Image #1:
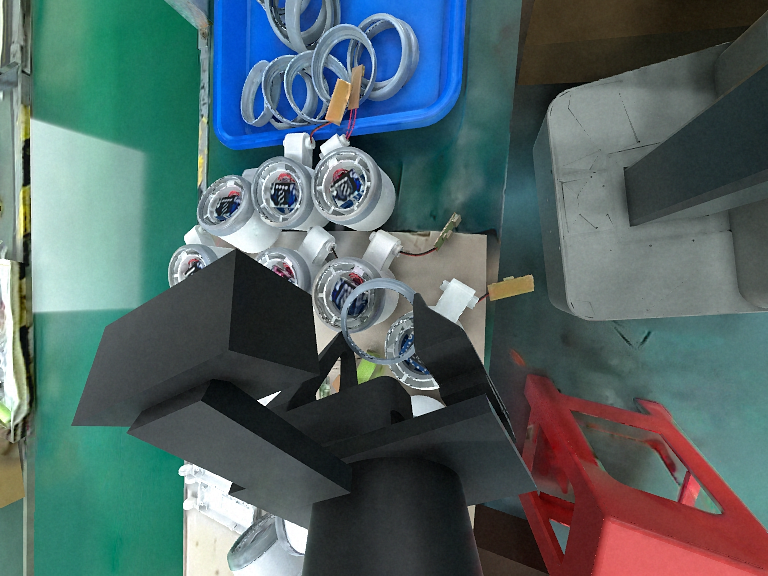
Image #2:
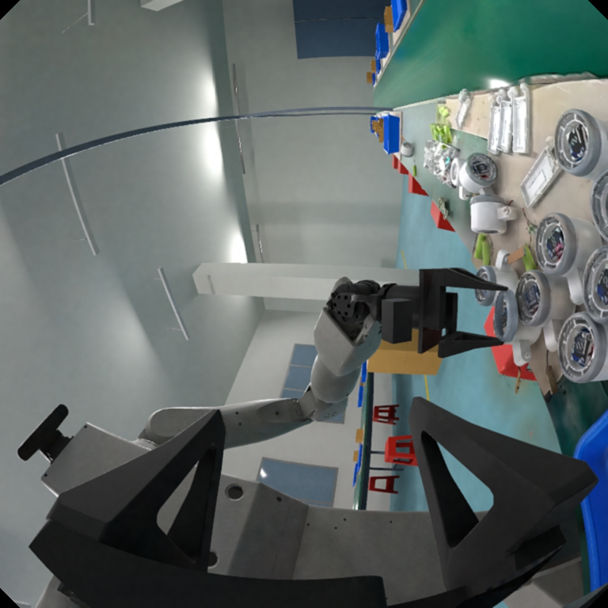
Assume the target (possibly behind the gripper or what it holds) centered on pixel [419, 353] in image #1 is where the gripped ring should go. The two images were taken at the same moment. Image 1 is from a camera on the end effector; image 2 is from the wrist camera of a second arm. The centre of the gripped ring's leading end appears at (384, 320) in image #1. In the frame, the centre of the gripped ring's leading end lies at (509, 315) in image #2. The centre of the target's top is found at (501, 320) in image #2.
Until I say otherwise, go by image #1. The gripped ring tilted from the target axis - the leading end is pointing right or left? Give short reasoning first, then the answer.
Leading end at (384, 320)
10 mm back along its center line: (381, 324)
If it were straight, that would be at (379, 322)
The difference has a component of 2.1 px right
At about 1.41 px/mm, that's 2.1 / 1.41 = 1.5 mm
Its tail end leans asin(1.5 / 10) = 9° that way, so its leading end points left
=> left
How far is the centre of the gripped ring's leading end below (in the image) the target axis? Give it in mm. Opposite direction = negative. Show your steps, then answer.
Leading end at (384, 320), target at (419, 353)
Gap along the axis ≈ 8.1 mm
Pushed straight on, it lands at (387, 318)
Its miss has a component of 32.5 px toward the top of the picture
Scale that way ≈ 1.39 px/mm
Offset = 32.5 / 1.39 = 23.4 mm
=> -23.4
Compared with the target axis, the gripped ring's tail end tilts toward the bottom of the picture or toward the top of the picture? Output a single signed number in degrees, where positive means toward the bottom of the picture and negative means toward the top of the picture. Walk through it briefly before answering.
Leading end at (384, 320)
10 mm back along its center line: (381, 324)
If it were straight, that would be at (379, 322)
The difference has a component of 1.9 px toward the bottom of the picture
At about 1.49 px/mm, that's 1.9 / 1.49 = 1.3 mm
Its tail end leans asin(1.3 / 10) = 7° that way, so its leading end points toward the top of the picture
=> +7
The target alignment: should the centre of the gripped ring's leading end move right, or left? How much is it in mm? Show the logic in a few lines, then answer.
Leading end at (384, 320), target at (419, 353)
Gap along the axis ≈ 8.1 mm
Pushed straight on, it lands at (387, 318)
Its miss has a component of 32.0 px left
Scale that way ≈ 1.35 px/mm
Offset = 32.0 / 1.35 = 23.7 mm
=> 23.7 mm right
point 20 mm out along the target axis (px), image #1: (413, 361)
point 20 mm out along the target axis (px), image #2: (488, 320)
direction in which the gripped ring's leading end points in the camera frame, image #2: [0.93, 0.00, -0.36]
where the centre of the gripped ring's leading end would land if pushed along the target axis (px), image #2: (514, 316)
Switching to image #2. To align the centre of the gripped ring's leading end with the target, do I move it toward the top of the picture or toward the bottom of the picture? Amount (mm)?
6.6 mm down
